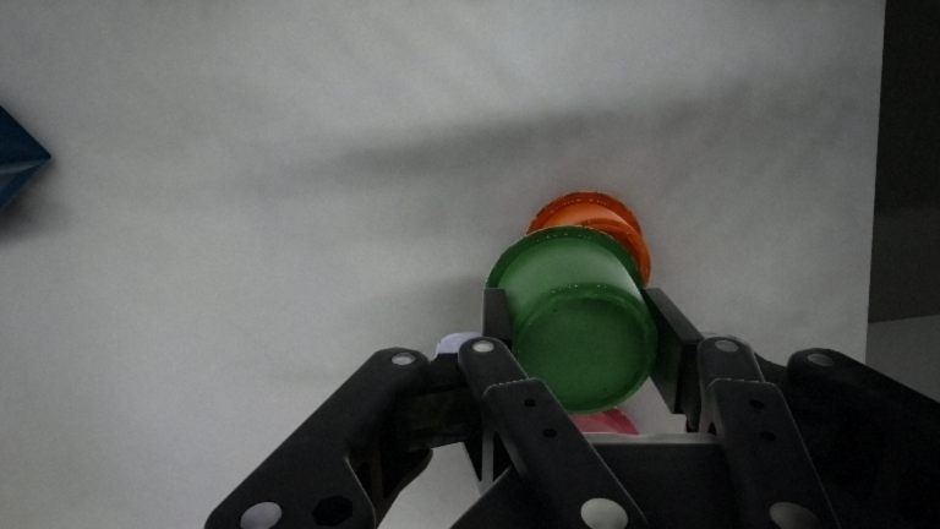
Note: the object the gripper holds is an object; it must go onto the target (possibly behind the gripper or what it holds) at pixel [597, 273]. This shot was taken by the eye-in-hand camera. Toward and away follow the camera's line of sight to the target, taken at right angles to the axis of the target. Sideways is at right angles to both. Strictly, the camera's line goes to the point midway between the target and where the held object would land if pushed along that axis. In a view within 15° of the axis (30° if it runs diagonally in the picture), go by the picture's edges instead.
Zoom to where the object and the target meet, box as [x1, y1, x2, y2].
[380, 130, 720, 470]
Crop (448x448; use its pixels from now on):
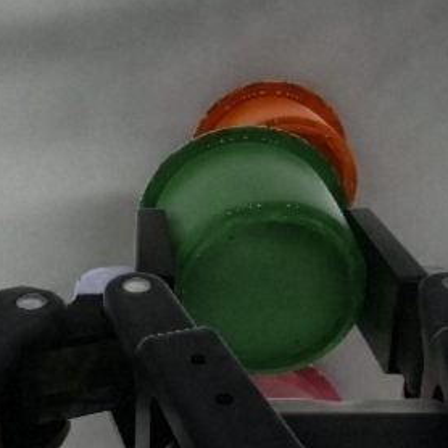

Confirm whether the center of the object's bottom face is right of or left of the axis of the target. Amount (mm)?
15.3 mm left

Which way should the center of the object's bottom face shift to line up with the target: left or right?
right

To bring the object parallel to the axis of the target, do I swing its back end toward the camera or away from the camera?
toward
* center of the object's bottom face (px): (241,224)
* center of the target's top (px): (287,189)
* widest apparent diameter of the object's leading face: 212 px
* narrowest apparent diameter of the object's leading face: 188 px
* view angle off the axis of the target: 21.4°
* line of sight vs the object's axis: 27.0°
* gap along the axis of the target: 18.5 mm
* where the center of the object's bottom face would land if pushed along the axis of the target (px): (232,201)
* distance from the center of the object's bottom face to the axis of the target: 15.8 mm
